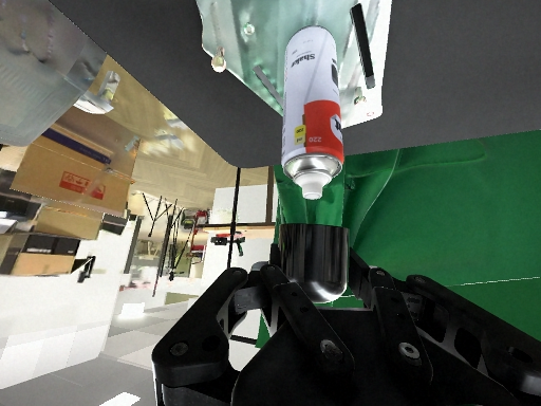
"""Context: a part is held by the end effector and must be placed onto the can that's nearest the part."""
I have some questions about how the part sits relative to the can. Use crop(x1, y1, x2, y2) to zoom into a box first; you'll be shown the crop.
crop(220, 130, 380, 290)
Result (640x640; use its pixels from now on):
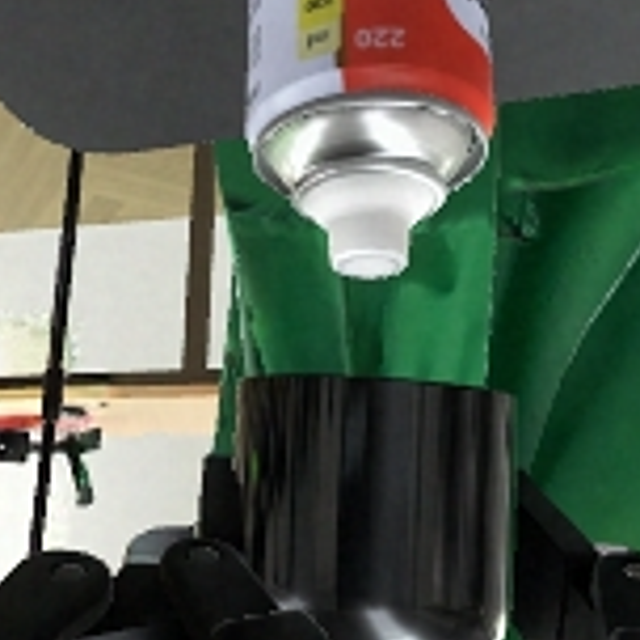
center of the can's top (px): (368, 267)
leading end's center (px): (372, 390)
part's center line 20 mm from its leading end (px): (368, 494)
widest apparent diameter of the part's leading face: 280 px
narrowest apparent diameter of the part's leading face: 24 px
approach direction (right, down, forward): [0.05, -0.95, 0.30]
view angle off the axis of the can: 70°
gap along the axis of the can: 26 mm
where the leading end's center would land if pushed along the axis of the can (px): (370, 267)
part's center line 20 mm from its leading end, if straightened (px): (374, 494)

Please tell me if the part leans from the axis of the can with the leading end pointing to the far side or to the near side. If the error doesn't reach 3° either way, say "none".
near side

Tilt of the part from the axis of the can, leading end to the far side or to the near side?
near side

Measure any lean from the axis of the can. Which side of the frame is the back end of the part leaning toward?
Left

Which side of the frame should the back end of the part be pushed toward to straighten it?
Right

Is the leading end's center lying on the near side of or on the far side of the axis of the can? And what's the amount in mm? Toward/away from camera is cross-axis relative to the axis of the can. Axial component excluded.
Unclear from this view: somewhere between 6 mm to the near side and 6 mm to the far side. I'd look again from closer, or from another side.
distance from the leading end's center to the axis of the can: 0 mm
